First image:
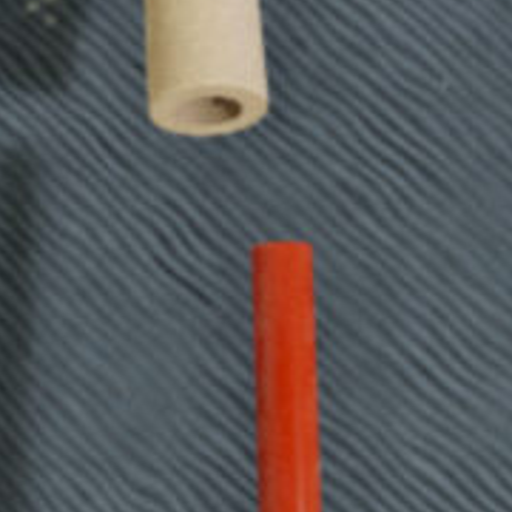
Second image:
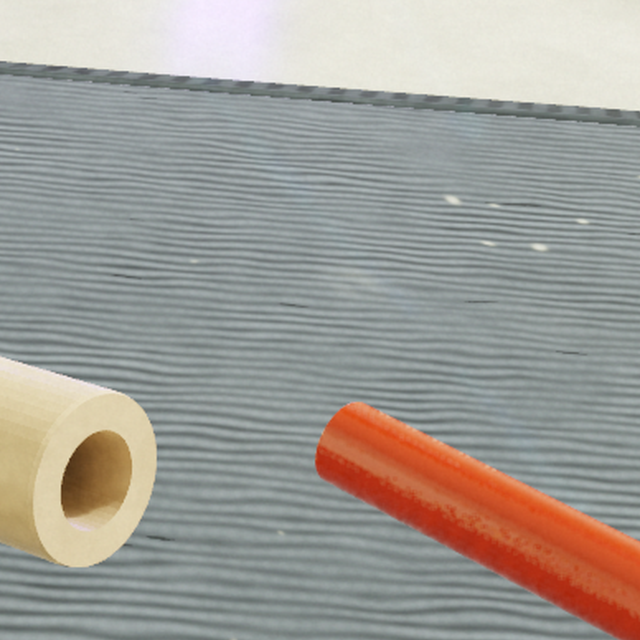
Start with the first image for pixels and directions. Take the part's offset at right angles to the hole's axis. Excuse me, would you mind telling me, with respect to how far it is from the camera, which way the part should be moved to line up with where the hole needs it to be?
Farther from the camera
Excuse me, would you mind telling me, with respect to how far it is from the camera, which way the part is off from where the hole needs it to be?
Too near the camera
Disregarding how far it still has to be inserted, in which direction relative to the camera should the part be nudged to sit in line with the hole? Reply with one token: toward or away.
away
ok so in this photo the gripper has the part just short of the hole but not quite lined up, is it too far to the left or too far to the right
too far to the right
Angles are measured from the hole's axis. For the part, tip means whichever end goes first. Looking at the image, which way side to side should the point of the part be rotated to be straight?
Left
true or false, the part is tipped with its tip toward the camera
true
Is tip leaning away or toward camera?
toward
